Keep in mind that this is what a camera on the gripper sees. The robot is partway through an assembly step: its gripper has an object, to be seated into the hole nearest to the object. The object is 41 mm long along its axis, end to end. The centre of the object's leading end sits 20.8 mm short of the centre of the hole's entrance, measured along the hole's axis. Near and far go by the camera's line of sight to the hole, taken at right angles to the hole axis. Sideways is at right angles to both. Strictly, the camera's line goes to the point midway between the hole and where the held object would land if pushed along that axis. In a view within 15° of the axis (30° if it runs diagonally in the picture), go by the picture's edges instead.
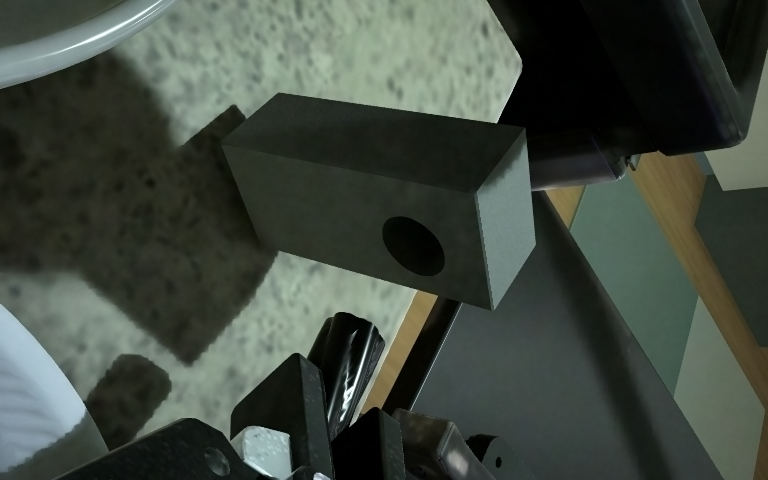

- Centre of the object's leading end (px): [356, 330]
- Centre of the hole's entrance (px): [413, 246]
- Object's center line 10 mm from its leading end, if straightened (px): [333, 360]
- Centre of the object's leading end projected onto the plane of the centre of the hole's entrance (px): [400, 274]
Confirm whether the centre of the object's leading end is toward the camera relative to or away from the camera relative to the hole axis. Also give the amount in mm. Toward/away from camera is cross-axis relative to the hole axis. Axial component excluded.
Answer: 12.6 mm away
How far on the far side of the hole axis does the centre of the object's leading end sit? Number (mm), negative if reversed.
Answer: +12.6
